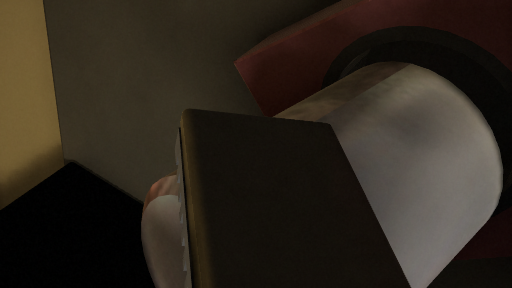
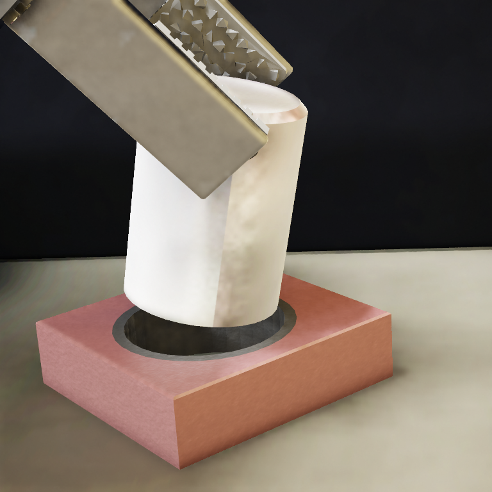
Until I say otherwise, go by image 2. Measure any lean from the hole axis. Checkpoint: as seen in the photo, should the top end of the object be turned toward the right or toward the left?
left

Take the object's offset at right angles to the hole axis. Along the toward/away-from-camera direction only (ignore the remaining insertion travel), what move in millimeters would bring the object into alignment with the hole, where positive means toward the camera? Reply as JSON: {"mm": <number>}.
{"mm": 1}

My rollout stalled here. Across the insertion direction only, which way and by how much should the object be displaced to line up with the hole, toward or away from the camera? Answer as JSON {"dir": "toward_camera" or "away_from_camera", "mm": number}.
{"dir": "toward_camera", "mm": 1}

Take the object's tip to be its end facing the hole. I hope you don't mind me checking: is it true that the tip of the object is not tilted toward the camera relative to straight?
Yes

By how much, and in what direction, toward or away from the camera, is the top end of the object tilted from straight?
2° toward the camera

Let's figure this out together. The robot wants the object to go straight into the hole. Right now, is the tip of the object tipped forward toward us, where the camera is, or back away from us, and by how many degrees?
Back away from us, 2 degrees.
